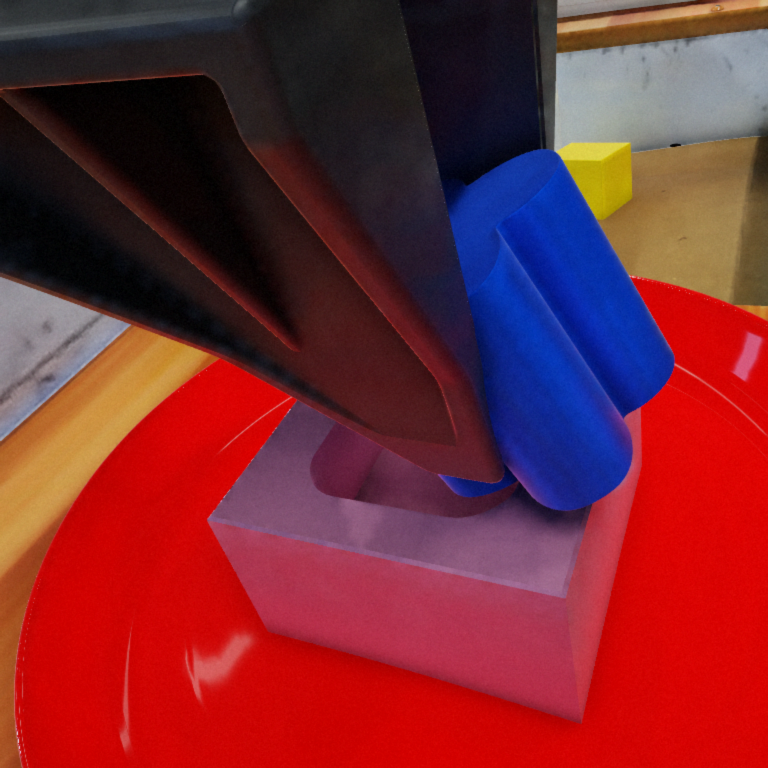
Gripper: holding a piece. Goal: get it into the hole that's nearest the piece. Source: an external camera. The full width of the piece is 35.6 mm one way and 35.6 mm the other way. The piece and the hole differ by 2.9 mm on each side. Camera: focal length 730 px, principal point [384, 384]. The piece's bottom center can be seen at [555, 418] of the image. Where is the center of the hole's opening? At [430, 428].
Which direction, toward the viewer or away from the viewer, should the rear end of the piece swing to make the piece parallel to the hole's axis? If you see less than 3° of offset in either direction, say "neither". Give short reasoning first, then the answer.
If it were straight, the piece would be seen about 49° from end-on
It's seen about 51° from end-on
Its rear end leans 51 - 49 = 2° away from the viewer, so its bottom points toward the viewer
Answer: neither
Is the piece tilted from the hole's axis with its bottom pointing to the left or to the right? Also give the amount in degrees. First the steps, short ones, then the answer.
Bottom at [555, 418]
20 mm back along its center line: [494, 336]
If it were straight, that would be at [543, 320]
The difference has a component of 50.4 px to the left
At about 6.58 px/mm, that's 50.4 / 6.58 = 7.7 mm
Its rear end leans asin(7.7 / 20) = 23° that way, so its bottom points to the right
Answer: right, 23°
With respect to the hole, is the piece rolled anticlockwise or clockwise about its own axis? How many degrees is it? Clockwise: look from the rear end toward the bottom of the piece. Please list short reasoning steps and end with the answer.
Across its bottom, its midline runs from [510, 504] to [594, 342]
Matched to the hole, that would run from [531, 505] to [574, 345]
So it's rolled about 13° clockwise
Answer: clockwise, 13°
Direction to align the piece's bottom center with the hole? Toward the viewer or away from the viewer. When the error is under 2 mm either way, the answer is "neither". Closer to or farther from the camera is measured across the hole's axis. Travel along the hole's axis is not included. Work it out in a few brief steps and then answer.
Bottom at [555, 418], hole at [430, 428]
Gap along the axis ≈ 8.9 mm
Pushed straight in, it lands at [559, 456]
Its miss has a component of 49.0 px toward the viewer
Scale that way ≈ 3.65 px/mm
Offset = 49.0 / 3.65 = 13.4 mm
Answer: away
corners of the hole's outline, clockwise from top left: [379, 357], [561, 371], [501, 527], [290, 488]
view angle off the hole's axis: 50°
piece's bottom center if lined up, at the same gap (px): [421, 393]
